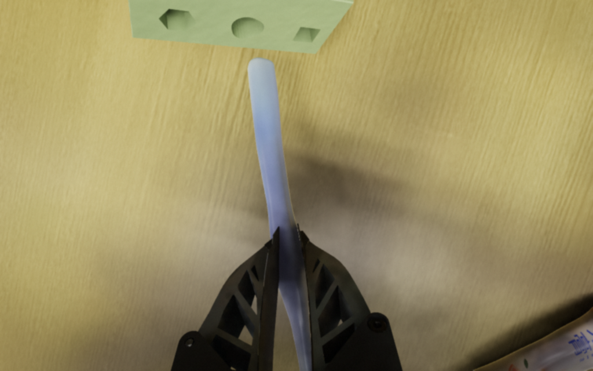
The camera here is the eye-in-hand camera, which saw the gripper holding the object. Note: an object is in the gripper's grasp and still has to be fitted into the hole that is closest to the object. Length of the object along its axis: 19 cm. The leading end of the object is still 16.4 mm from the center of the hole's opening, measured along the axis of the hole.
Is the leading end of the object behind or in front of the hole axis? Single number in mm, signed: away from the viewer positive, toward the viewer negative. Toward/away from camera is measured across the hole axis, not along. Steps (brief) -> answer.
Leading end at [259, 62], hole at [247, 28]
Gap along the axis ≈ 16.4 mm
Pushed straight in, it lands at [255, 34]
Its miss has a component of 6.8 px away from the viewer
Scale that way ≈ 1.2 px/mm
Offset = 6.8 / 1.2 = 5.7 mm
Final answer: 5.7
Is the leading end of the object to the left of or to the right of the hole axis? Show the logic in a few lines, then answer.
Leading end at [259, 62], hole at [247, 28]
Gap along the axis ≈ 16.4 mm
Pushed straight in, it lands at [255, 34]
Its miss has a component of 7.3 px to the right
Scale that way ≈ 1.9 px/mm
Offset = 7.3 / 1.9 = 3.8 mm
Final answer: right
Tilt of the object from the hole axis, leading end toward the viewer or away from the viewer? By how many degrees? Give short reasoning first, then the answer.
Leading end at [259, 62]
50 mm back along its center line: [271, 152]
If it were straight, that would be at [272, 152]
The difference has a component of 0.2 px toward the viewer
At about 0.55 px/mm, that's 0.2 / 0.55 = 0.4 mm
Its tail end leans asin(0.4 / 50) = 0° that way
Final answer: 0 deg
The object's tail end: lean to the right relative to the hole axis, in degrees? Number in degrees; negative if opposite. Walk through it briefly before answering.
Leading end at [259, 62]
50 mm back along its center line: [271, 152]
If it were straight, that would be at [272, 152]
The difference has a component of 0.8 px to the left
At about 1.99 px/mm, that's 0.8 / 1.99 = 0.4 mm
Its tail end leans asin(0.4 / 50) = 0° that way
Final answer: 0
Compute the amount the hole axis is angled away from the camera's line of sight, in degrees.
55
